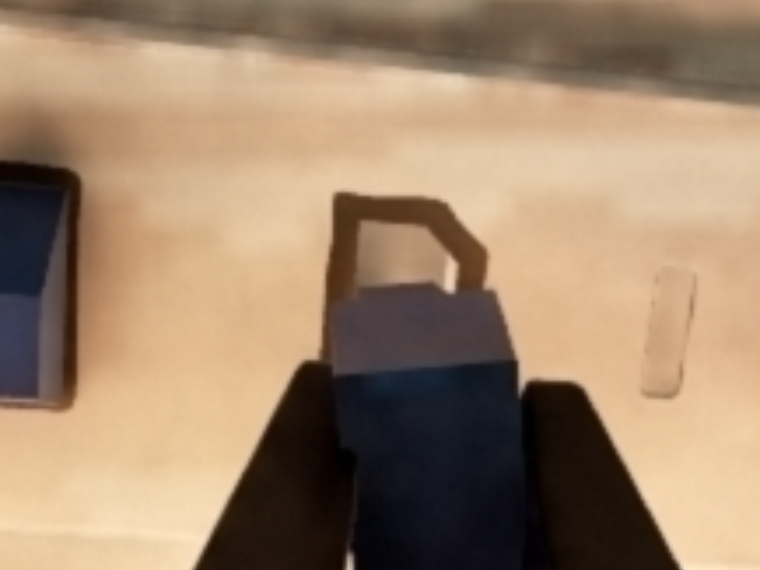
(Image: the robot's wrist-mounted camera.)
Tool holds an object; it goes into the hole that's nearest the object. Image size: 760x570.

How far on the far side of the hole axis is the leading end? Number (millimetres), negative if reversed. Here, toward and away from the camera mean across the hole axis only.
-6
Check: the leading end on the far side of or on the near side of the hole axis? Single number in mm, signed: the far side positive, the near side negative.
-6
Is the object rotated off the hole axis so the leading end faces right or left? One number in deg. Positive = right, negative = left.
0
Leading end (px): (417, 380)
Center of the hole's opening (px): (402, 315)
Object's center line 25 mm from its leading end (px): (436, 504)
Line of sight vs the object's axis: 20°
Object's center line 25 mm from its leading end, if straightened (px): (437, 504)
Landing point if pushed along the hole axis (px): (397, 261)
